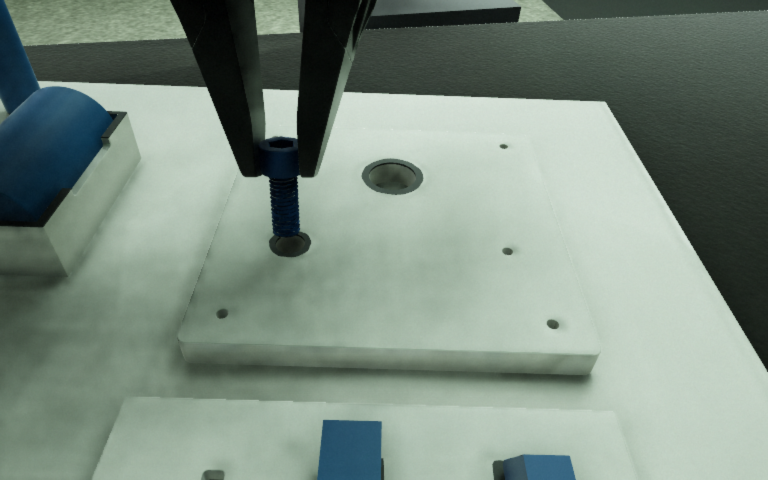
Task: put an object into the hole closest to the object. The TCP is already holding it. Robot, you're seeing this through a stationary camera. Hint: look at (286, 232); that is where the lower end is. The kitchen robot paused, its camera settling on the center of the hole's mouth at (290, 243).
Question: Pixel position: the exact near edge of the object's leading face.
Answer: (287, 238)
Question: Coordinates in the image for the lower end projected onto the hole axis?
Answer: (288, 230)
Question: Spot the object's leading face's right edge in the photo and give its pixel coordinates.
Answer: (300, 231)
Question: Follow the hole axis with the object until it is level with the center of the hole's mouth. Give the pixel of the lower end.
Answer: (287, 244)
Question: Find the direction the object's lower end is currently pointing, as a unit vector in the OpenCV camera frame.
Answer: [-0.04, 0.87, 0.50]
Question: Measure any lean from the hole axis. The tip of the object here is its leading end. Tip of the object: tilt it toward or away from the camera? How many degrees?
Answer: Away, 11.7°
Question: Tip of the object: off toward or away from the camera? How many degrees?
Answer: Toward, 11.7°
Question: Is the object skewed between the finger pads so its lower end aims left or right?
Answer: Left
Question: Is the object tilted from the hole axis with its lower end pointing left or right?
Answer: Left
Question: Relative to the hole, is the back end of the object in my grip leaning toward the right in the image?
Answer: Yes
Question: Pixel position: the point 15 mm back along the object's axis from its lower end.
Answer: (283, 186)
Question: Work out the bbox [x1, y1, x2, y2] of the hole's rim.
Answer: [275, 233, 304, 253]
